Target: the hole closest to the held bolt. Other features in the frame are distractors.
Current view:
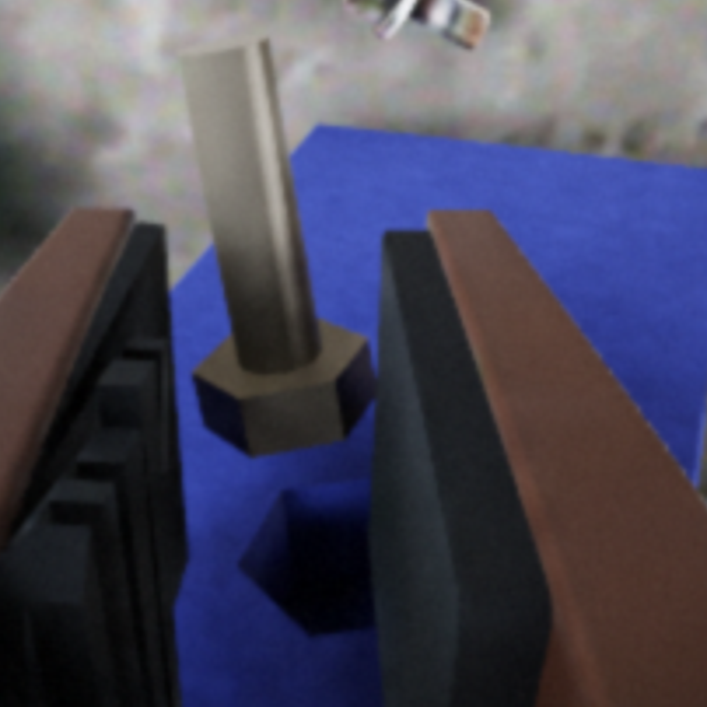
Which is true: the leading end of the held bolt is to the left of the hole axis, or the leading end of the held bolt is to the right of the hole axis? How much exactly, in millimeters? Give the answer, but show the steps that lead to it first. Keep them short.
Leading end at (290, 411), hole at (353, 550)
Gap along the axis ≈ 15.7 mm
Pushed straight in, it lands at (307, 554)
Its miss has a component of 45.9 px to the left
Scale that way ≈ 12.49 px/mm
Offset = 45.9 / 12.49 = 3.7 mm
Final answer: left, 3.7 mm
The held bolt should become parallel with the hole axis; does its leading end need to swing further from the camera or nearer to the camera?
further
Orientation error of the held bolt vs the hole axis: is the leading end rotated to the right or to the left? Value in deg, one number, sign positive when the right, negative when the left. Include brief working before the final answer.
Leading end at (290, 411)
20 mm back along its center line: (238, 136)
If it were straight, that would be at (262, 158)
The difference has a component of 24.9 px to the left
At about 16.24 px/mm, that's 24.9 / 16.24 = 1.5 mm
Its back end leans asin(1.5 / 20) = 4° that way, so its leading end points to the right
Final answer: +4
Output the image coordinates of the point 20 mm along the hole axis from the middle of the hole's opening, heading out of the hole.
(339, 359)
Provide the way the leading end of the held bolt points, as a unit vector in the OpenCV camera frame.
[0.16, 0.95, 0.27]
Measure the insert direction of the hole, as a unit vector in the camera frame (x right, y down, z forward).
[0.08, 0.87, 0.48]
